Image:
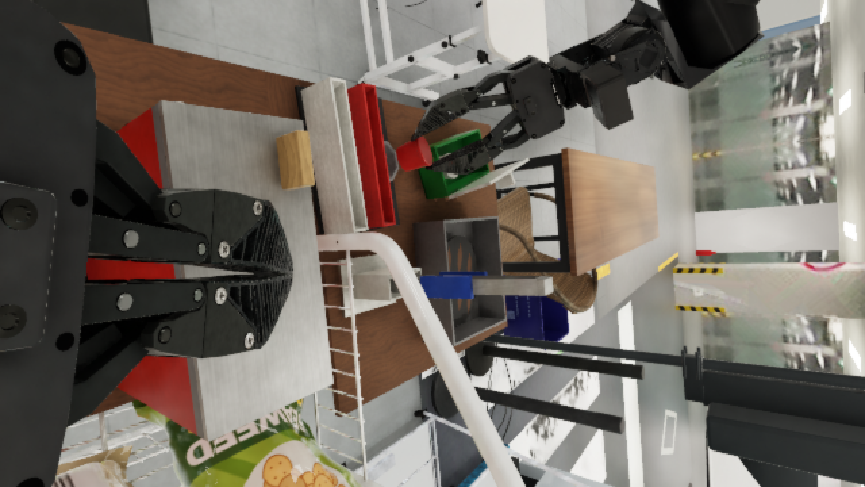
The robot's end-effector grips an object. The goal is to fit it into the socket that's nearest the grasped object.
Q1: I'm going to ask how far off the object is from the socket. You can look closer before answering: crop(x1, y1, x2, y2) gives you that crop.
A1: crop(340, 90, 480, 230)
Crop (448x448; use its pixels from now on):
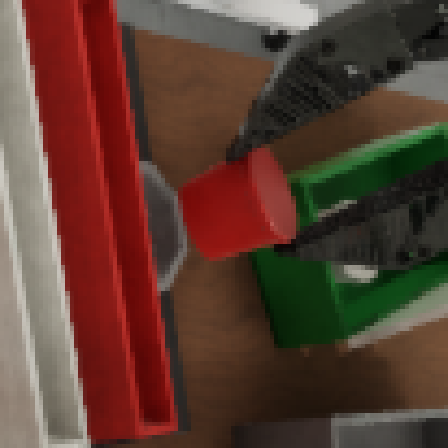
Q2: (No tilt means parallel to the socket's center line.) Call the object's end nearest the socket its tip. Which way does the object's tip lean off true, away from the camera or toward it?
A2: Toward
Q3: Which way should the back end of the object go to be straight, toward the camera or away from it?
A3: Toward the camera, by 19°.
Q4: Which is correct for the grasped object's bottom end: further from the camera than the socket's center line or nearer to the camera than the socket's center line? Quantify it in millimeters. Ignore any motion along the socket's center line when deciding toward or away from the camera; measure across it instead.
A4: Can't tell exactly from this view: probably between 2.0 mm nearer and 9.0 mm further. A closer look or another angle would help.
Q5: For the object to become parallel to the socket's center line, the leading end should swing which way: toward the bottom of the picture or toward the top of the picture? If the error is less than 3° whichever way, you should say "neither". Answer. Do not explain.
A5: up
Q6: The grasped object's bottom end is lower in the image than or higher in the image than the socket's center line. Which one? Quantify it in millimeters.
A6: 3.5 mm lower
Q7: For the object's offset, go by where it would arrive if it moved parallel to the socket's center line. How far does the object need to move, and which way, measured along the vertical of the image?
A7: 3.5 mm toward the top
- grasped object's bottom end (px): (200, 221)
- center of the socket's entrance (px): (140, 226)
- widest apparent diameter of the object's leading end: 83 px
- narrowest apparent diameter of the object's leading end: 30 px
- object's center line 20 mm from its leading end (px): (243, 204)
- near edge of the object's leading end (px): (184, 223)
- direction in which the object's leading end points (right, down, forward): [-0.89, 0.27, 0.37]
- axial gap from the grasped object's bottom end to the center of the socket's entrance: 30.8 mm
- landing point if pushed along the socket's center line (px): (145, 234)
